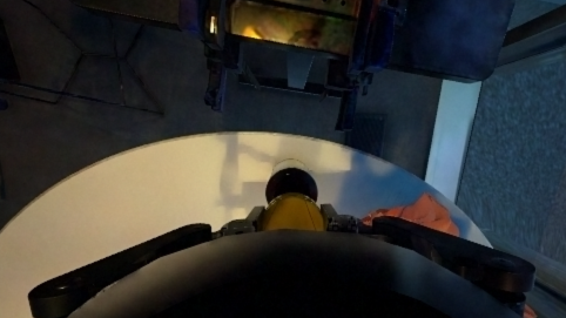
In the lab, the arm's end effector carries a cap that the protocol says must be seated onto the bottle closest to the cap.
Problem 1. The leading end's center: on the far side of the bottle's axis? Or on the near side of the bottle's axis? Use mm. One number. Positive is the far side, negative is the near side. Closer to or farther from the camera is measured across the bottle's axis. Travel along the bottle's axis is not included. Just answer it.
+2.7
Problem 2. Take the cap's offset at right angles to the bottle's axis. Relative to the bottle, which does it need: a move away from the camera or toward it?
toward
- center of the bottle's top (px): (292, 202)
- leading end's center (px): (292, 220)
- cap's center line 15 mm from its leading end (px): (293, 227)
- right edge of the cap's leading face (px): (321, 218)
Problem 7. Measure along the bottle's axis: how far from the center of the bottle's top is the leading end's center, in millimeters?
Hard to tell from this far: about 18 to 38 mm. A closer look would help.
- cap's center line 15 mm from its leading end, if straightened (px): (293, 229)
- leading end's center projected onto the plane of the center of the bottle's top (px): (291, 205)
